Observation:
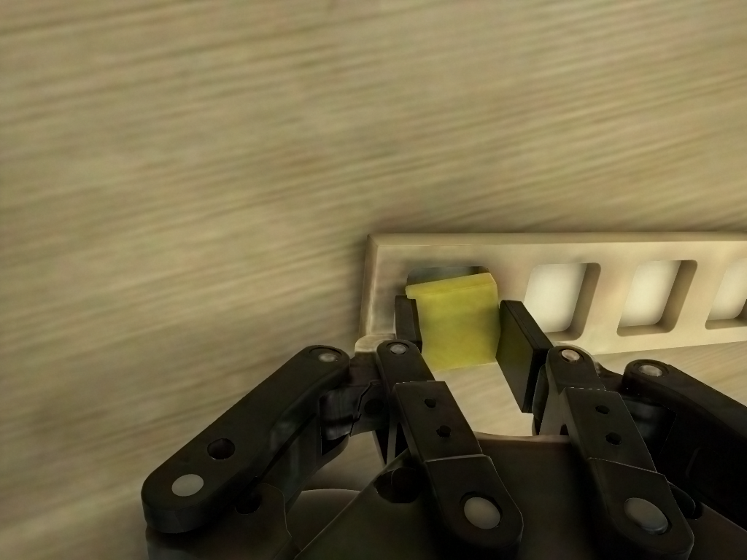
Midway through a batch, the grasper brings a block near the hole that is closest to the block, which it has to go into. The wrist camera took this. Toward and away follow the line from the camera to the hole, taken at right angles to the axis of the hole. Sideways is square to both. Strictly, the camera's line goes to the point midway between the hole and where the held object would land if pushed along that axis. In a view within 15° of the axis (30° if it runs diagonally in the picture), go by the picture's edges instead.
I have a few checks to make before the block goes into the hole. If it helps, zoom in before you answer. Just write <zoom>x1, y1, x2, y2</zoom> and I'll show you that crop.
<zoom>330, 230, 500, 400</zoom>
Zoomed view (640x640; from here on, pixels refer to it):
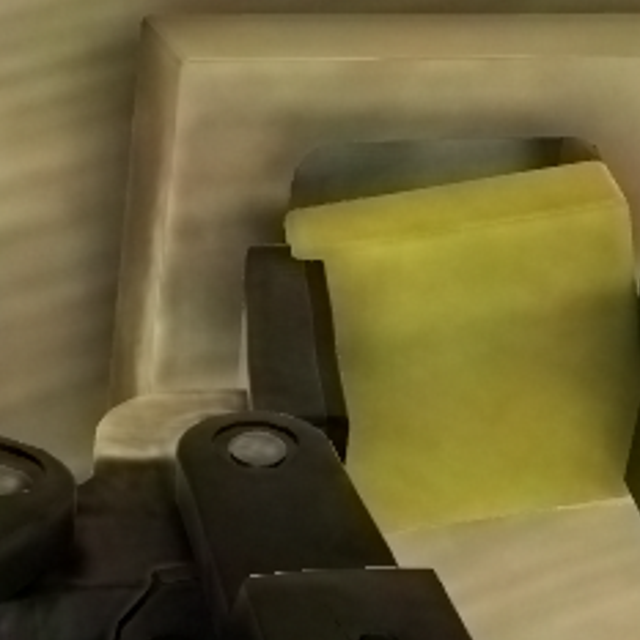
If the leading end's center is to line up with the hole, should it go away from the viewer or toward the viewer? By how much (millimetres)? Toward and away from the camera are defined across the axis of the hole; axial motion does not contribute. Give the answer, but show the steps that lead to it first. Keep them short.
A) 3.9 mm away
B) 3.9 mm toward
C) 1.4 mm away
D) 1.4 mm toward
Leading end at (461, 326), hole at (430, 305)
Gap along the axis ≈ 7.8 mm
Pushed straight in, it lands at (429, 291)
Its miss has a component of 11.3 px toward the viewer
Scale that way ≈ 7.99 px/mm
Offset = 11.3 / 7.99 = 1.4 mm
Answer: C
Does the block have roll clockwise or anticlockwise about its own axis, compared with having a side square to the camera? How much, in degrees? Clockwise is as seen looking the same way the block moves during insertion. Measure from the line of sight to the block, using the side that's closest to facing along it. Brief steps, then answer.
Across its leading end, its midline runs from (306, 351) to (618, 301)
Square to the camera, that would run from (312, 372) to (613, 279)
So it's rolled about 9° clockwise
Answer: clockwise, 9°
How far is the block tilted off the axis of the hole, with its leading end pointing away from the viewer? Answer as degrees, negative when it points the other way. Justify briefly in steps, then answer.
Leading end at (461, 326)
10 mm back along its center line: (477, 375)
If it were straight, that would be at (506, 376)
The difference has a component of 17.2 px toward the viewer
At about 8.47 px/mm, that's 17.2 / 8.47 = 2.0 mm
Its back end leans asin(2.0 / 10) = 12° that way, so its leading end points away from the viewer
Answer: 12
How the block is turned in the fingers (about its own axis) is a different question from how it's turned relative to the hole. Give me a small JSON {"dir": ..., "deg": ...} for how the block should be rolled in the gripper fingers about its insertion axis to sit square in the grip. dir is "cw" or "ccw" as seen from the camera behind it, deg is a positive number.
{"dir": "cw", "deg": 13}
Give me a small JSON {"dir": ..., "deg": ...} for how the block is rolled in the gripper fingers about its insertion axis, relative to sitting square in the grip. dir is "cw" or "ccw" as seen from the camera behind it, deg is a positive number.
{"dir": "ccw", "deg": 13}
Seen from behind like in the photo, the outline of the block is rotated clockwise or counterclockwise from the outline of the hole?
counterclockwise
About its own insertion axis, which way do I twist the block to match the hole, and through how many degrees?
Clockwise, through 16 degrees.
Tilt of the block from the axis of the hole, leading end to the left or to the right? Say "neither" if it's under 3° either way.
right
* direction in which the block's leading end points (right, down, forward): [0.00, -0.38, 0.92]
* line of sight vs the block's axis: 28°
